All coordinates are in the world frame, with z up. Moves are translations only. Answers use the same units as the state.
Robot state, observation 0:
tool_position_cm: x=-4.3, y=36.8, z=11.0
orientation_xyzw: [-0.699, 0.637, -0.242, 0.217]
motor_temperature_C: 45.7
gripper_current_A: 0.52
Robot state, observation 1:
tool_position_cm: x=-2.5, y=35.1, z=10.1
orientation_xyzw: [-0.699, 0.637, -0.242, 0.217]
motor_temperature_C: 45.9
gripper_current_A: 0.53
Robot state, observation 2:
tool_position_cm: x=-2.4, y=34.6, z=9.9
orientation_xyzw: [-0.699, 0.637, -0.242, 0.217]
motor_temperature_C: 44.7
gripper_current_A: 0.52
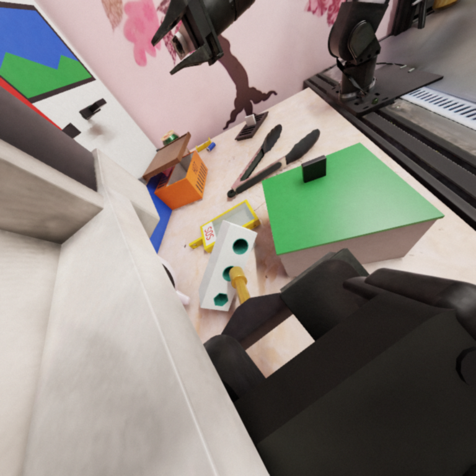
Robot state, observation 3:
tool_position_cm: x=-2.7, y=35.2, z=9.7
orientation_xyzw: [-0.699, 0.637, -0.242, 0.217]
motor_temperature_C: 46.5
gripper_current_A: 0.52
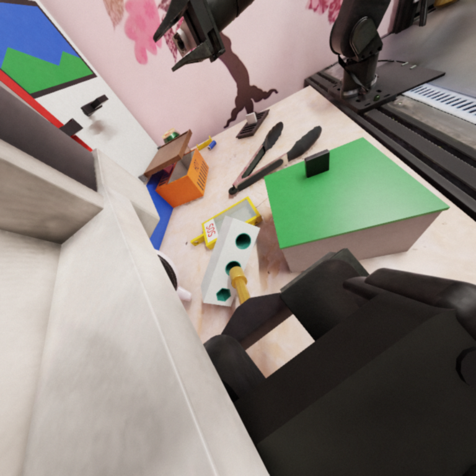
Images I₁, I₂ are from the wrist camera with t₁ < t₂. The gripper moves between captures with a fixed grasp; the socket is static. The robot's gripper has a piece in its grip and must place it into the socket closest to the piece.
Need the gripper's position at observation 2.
x=-2.4, y=34.6, z=9.9

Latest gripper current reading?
0.52 A

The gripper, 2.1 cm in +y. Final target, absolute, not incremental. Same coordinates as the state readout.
x=-2.7, y=37.3, z=9.7
